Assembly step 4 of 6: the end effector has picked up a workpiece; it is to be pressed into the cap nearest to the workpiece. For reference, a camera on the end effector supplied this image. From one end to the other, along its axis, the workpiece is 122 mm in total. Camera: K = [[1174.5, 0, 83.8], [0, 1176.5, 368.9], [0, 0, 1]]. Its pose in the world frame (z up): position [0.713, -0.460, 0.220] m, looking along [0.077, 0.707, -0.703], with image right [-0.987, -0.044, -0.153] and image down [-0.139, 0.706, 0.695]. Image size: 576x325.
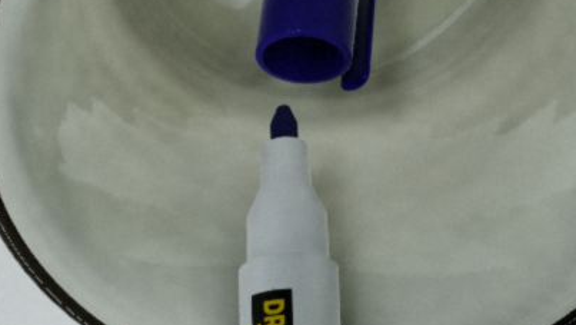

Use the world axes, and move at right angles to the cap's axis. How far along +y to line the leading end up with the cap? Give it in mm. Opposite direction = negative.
-0.5
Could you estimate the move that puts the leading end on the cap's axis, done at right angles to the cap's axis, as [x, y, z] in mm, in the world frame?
[-2.2, -0.5, 0.3]
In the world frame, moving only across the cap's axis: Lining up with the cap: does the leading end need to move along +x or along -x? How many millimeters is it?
2.2 mm -x
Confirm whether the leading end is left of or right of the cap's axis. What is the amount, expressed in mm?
2.3 mm left
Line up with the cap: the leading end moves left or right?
right
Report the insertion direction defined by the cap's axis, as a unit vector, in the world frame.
[0.00, -0.49, -0.87]
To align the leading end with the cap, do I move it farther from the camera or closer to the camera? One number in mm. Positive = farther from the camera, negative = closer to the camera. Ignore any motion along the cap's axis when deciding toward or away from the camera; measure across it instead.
-0.4
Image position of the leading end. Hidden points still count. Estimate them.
[283, 105]
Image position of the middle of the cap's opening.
[302, 59]
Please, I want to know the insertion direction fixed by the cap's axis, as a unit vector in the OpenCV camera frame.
[0.15, -0.95, 0.27]
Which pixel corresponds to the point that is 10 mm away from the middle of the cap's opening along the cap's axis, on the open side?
[296, 114]
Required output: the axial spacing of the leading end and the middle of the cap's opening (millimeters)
8.4
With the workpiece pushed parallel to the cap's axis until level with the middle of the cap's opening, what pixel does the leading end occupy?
[288, 59]
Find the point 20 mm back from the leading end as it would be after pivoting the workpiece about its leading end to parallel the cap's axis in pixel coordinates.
[269, 218]
